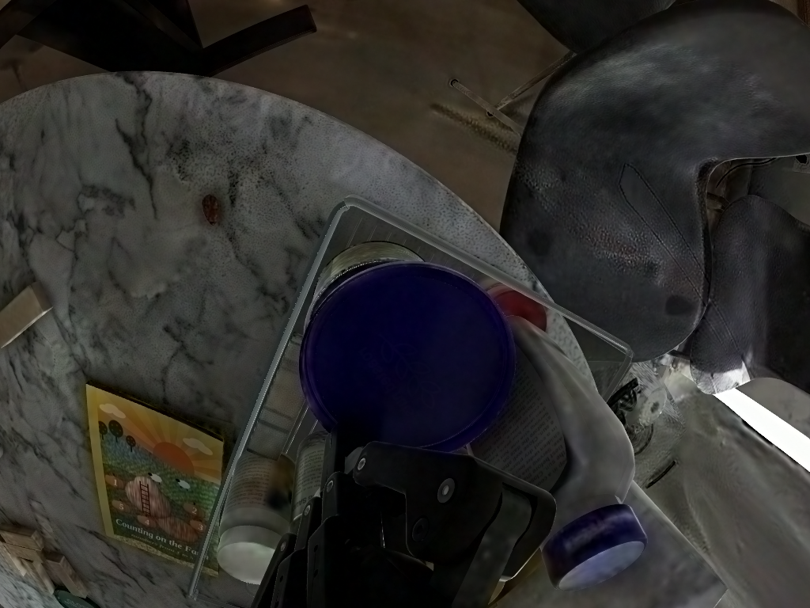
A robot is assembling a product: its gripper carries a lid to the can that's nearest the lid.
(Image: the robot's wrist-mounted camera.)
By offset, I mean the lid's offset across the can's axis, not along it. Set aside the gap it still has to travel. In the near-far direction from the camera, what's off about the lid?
It's too near the camera.
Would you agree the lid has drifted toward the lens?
Yes
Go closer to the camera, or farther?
Farther.
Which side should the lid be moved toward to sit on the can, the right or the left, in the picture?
left
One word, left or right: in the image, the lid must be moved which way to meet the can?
left
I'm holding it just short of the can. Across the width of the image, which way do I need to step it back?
To the left.
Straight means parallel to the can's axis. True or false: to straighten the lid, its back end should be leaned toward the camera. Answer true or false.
false
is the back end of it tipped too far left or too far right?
left
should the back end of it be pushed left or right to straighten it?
right
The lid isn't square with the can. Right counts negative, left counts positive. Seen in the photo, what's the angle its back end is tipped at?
3°
